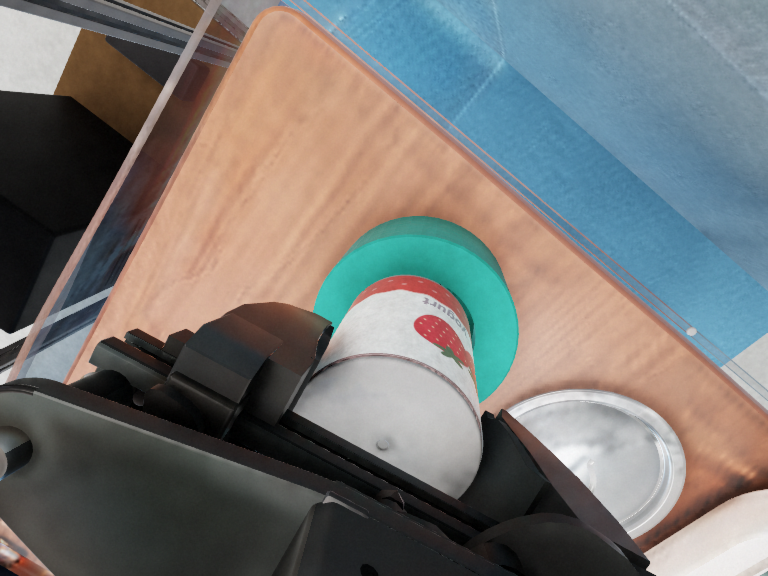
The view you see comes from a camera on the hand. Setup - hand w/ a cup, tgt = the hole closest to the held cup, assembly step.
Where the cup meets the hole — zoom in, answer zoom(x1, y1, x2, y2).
zoom(270, 180, 630, 540)
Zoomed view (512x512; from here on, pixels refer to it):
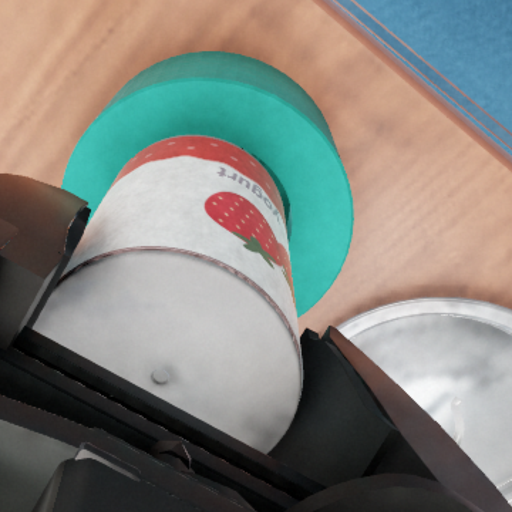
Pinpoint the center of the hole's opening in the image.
(202, 222)
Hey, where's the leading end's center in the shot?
(195, 216)
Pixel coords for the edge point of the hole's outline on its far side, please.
(187, 296)
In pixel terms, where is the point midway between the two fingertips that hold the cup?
(170, 322)
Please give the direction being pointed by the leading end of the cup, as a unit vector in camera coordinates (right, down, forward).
[0.14, -0.33, 0.93]
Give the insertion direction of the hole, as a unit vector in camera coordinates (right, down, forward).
[0.14, -0.34, 0.93]
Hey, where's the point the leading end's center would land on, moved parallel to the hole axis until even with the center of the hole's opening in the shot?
(197, 204)
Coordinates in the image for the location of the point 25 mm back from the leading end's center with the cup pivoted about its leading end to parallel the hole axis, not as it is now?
(184, 268)
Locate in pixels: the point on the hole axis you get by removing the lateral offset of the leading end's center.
(199, 235)
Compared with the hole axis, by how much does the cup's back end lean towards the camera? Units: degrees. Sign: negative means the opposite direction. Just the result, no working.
1
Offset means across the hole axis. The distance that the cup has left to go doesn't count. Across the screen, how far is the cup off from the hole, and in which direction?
2 mm to the left
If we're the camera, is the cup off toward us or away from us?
toward us
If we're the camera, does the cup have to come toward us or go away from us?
away from us
